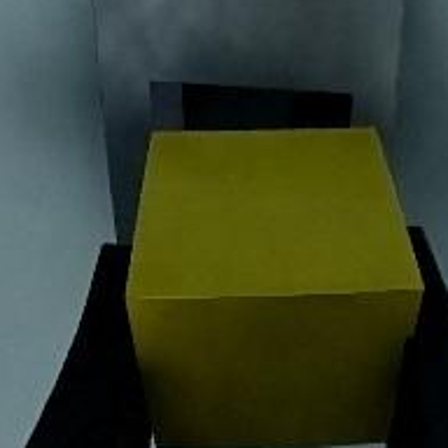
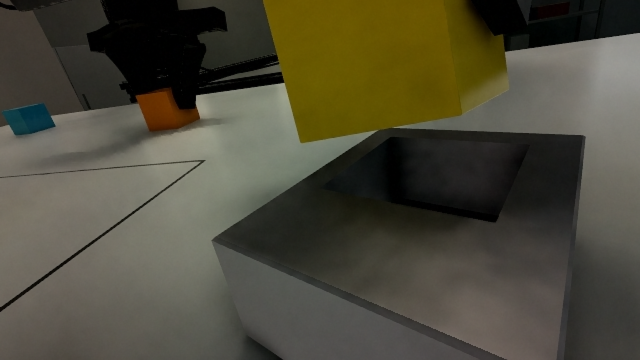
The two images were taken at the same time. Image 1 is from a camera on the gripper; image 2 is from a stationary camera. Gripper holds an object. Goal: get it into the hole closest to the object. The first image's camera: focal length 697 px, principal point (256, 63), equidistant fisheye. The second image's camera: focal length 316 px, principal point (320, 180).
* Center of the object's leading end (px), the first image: (263, 216)
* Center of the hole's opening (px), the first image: (248, 177)
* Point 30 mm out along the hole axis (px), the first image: (218, 263)
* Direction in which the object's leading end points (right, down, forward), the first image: [-0.03, -0.47, 0.88]
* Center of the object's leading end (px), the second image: (405, 116)
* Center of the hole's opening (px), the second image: (426, 166)
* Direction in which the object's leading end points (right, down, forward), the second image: [0.24, 0.95, 0.20]
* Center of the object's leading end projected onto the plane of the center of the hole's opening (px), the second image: (408, 163)
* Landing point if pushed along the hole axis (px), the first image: (273, 181)
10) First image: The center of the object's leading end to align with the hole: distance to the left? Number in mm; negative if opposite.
5.3
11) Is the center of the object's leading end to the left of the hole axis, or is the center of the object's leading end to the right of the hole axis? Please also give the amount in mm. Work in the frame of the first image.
5.3 mm right
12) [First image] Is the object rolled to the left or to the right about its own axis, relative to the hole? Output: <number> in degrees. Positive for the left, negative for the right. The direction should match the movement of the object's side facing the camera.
0
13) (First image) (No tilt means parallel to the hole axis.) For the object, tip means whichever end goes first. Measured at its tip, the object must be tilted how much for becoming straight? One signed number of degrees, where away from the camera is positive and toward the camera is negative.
+3°
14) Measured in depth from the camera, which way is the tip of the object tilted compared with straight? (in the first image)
Toward the camera
